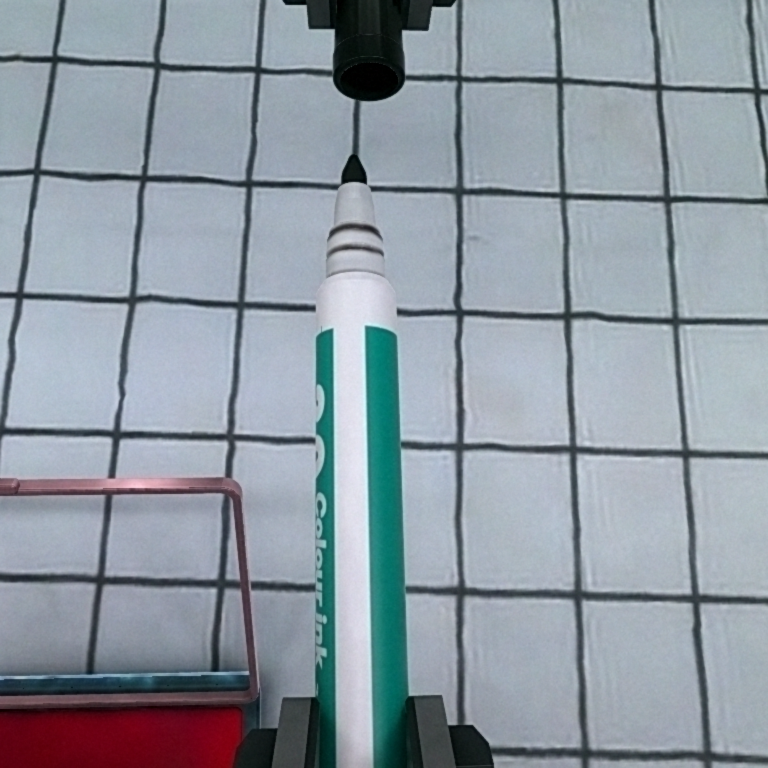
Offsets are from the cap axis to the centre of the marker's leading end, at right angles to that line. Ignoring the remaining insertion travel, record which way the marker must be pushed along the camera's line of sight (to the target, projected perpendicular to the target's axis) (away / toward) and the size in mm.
Away, 3.7 mm
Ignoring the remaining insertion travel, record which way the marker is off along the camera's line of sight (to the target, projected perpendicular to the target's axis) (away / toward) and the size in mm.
Toward, 3.7 mm
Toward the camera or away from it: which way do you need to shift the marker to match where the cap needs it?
Away
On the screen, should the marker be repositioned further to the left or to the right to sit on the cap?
It should be repositioned further to the right.
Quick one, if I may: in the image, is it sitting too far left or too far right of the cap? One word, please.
left
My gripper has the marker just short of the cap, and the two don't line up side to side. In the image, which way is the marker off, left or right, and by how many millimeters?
Left, 3.6 mm
